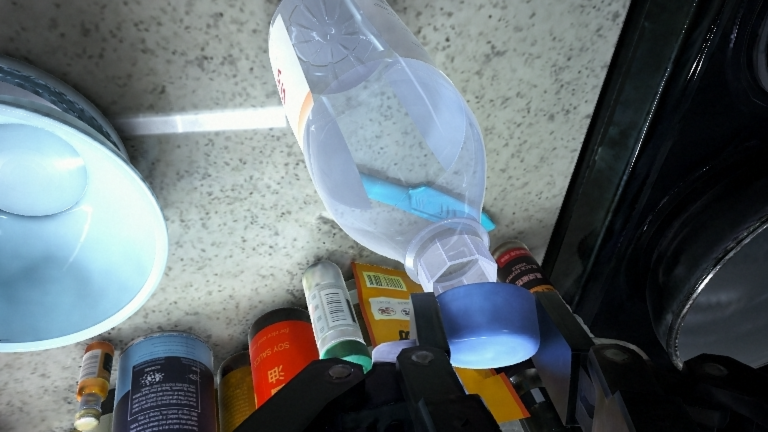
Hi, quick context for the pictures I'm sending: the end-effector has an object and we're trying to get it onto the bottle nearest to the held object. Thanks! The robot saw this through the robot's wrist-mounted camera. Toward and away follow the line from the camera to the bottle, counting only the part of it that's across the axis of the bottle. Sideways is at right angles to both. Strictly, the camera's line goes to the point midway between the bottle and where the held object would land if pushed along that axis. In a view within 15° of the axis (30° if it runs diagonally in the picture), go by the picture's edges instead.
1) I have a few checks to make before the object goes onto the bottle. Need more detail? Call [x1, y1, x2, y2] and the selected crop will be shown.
[350, 180, 560, 390]
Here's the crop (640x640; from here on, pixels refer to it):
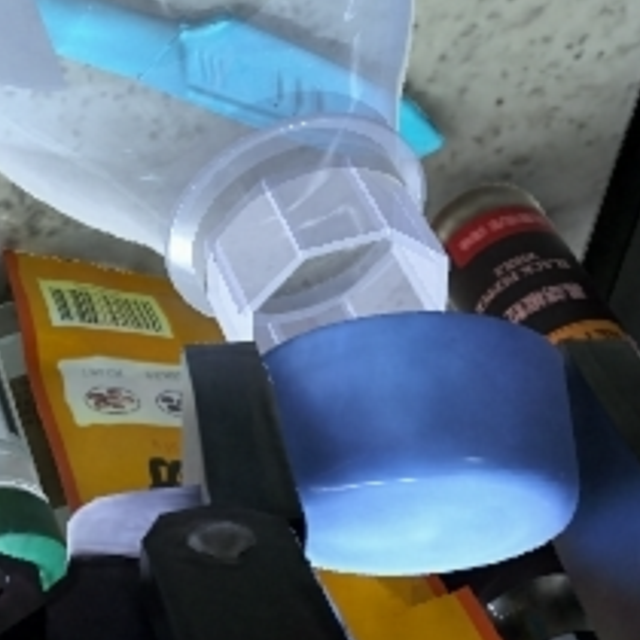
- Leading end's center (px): (400, 380)
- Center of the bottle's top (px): (345, 317)
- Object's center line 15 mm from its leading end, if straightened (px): (464, 496)
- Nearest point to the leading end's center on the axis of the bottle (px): (415, 447)
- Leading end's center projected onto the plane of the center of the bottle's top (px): (328, 250)
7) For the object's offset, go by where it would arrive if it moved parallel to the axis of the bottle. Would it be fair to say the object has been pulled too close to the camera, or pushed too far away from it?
pulled
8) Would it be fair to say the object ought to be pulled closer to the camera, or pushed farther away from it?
pushed
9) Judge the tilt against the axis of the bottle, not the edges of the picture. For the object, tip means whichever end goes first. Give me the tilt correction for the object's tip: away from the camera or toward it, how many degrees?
Away from the camera, 11°
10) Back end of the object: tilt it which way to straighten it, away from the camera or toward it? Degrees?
Toward the camera, 11°
